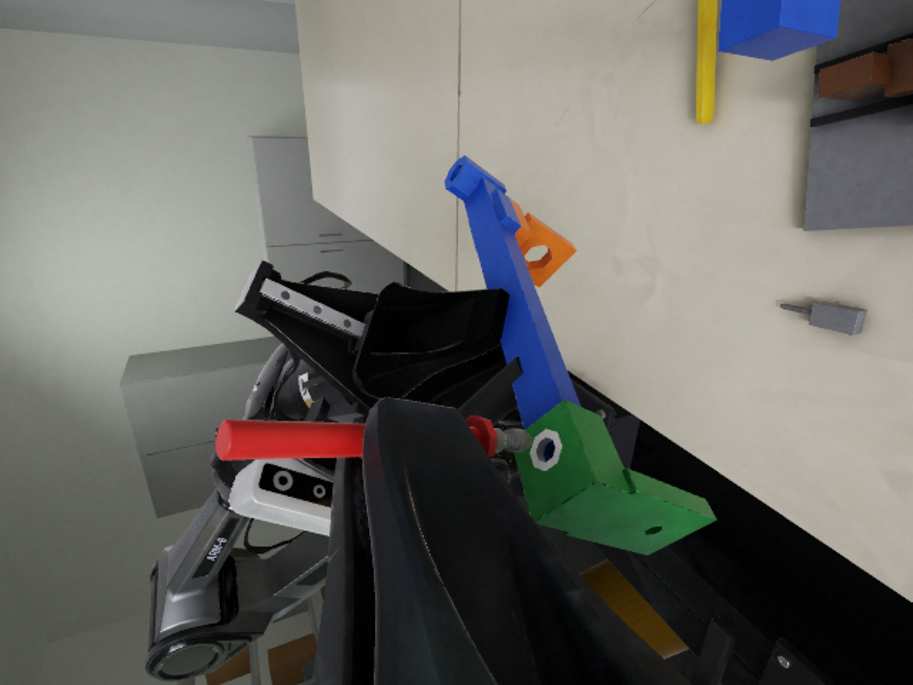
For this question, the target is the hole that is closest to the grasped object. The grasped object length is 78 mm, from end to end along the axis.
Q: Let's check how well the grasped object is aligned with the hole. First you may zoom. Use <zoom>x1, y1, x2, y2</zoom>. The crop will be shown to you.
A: <zoom>460, 360, 610, 510</zoom>
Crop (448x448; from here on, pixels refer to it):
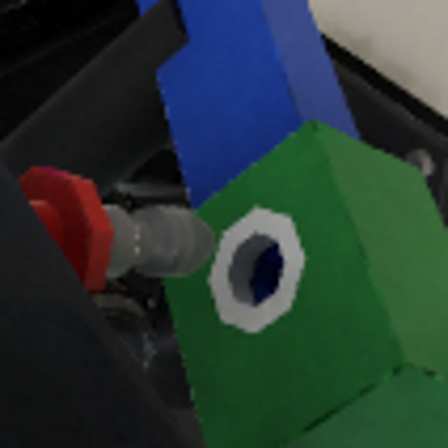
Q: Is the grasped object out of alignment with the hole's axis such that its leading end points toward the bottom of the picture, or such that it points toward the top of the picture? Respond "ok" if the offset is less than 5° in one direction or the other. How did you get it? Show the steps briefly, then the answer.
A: Leading end at (203, 241)
10 mm back along its center line: (130, 241)
If it were straight, that would be at (123, 211)
The difference has a component of 25.8 px toward the bottom of the picture
At about 11.81 px/mm, that's 25.8 / 11.81 = 2.2 mm
Its back end leans asin(2.2 / 10) = 13° that way, so its leading end points toward the top of the picture
So: up
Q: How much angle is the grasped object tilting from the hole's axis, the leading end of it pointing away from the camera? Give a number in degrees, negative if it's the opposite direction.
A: 11
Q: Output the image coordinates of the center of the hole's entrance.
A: (256, 269)
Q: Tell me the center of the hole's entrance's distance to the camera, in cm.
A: 13.9 cm
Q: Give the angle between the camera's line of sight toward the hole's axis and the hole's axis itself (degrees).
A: 45°
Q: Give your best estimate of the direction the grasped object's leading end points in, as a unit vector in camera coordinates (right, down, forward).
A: [0.72, 0.14, 0.68]
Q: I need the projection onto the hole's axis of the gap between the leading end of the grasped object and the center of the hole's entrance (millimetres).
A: 7.2 mm
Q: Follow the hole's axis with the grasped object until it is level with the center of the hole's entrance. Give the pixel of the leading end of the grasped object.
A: (257, 262)
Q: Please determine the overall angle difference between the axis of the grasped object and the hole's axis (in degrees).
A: 16°
